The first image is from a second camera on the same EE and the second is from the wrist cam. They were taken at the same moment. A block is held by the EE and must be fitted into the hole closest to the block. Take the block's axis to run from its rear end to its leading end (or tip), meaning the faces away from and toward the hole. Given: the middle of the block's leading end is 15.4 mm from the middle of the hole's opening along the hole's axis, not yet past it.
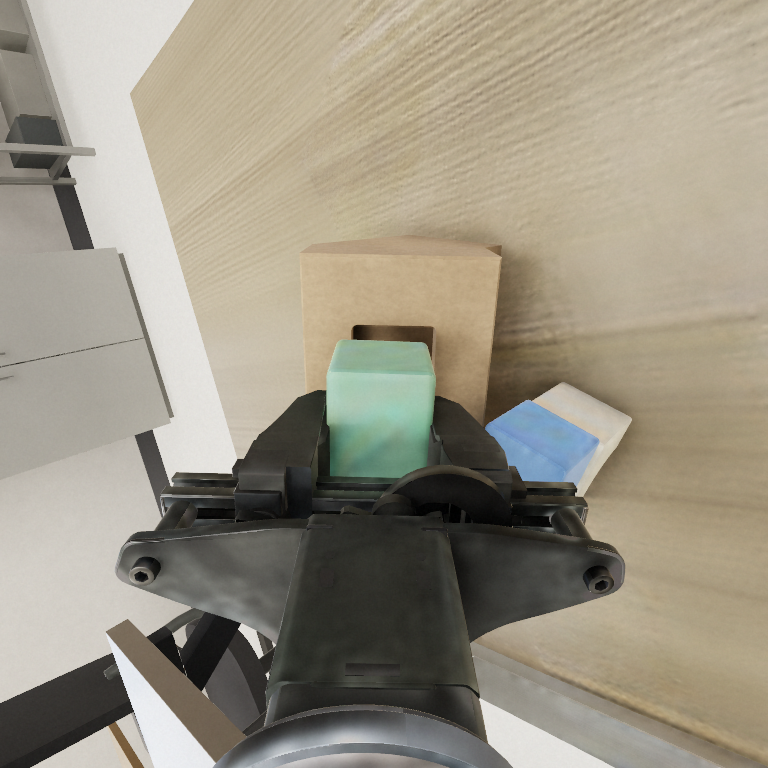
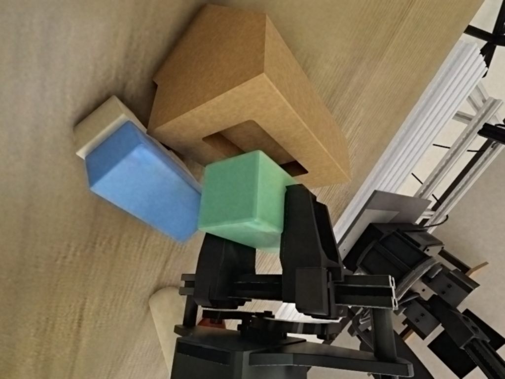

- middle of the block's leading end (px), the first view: [379, 421]
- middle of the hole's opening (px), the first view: [391, 403]
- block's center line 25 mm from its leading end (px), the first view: [378, 459]
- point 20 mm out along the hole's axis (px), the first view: [392, 427]
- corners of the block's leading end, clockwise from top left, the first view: [336, 337], [428, 341], [417, 494], [336, 492]
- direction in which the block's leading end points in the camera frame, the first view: [0.01, -0.37, 0.93]
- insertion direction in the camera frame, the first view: [0.01, -0.37, 0.93]
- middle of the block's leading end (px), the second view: [266, 181]
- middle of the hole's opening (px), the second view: [260, 157]
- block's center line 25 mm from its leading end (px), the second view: [264, 230]
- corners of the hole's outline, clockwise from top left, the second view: [200, 138], [251, 117], [309, 172], [266, 183]
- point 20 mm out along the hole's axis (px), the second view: [258, 192]
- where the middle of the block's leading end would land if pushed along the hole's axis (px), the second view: [267, 155]
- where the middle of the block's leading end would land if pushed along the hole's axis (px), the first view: [380, 403]

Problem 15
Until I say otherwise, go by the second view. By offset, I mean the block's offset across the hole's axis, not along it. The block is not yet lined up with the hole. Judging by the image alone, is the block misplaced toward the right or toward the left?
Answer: Toward the right

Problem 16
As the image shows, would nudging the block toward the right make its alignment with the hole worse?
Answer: Yes

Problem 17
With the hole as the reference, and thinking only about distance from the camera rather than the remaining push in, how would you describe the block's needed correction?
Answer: Further from the camera

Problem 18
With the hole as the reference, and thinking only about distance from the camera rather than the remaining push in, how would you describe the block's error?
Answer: Closer to the camera than the target
